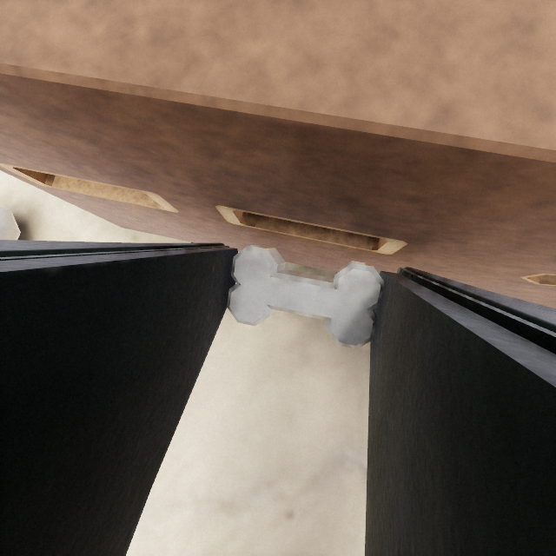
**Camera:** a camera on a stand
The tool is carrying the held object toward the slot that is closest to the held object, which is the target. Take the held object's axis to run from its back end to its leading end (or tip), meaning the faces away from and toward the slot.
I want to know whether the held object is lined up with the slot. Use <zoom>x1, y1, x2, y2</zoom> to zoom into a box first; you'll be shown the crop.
<zoom>180, 110, 460, 390</zoom>
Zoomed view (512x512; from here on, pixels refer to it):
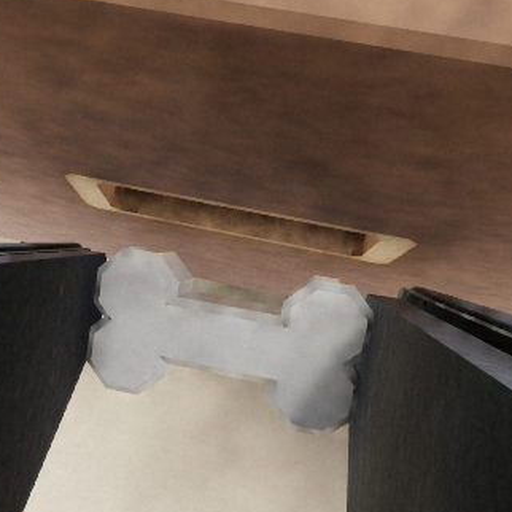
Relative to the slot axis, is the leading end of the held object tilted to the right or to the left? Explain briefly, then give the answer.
Leading end at [239, 264]
10 mm back along its center line: [225, 345]
If it were straight, that would be at [221, 346]
The difference has a component of 4.0 px to the right
At about 8.41 px/mm, that's 4.0 / 8.41 = 0.5 mm
Its back end leans asin(0.5 / 10) = 3° that way, so its leading end points to the left
=> Left
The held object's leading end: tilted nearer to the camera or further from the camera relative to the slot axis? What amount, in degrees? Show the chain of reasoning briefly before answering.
If it were straight, the held object would be seen about 79° from end-on
It's seen about 94° from end-on
Its back end leans 94 - 79 = 15° further from the camera, so its leading end points nearer to the camera
=> 15° nearer
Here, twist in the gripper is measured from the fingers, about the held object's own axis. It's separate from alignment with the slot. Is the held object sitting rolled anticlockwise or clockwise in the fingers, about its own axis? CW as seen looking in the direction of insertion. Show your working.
Across its leading end, its midline runs from [123, 245] to [365, 285]
Square in the fingers, that would run from [122, 245] to [364, 285]
So it's rolled about 2° anticlockwise
=> Anticlockwise
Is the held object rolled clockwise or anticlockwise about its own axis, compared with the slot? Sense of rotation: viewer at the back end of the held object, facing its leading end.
Anticlockwise
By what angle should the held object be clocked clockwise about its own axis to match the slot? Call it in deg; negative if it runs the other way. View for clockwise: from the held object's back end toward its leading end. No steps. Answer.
6
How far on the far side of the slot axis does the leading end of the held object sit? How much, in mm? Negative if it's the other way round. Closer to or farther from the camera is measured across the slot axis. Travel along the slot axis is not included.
-0.8
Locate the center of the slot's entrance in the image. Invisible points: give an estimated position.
[234, 221]
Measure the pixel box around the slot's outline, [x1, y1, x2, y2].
[93, 181, 384, 257]
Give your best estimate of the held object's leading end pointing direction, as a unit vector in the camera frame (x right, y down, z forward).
[0.15, -0.98, -0.15]
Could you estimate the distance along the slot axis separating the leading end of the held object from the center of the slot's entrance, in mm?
5.2
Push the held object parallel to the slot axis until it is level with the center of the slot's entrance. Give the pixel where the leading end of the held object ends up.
[248, 222]
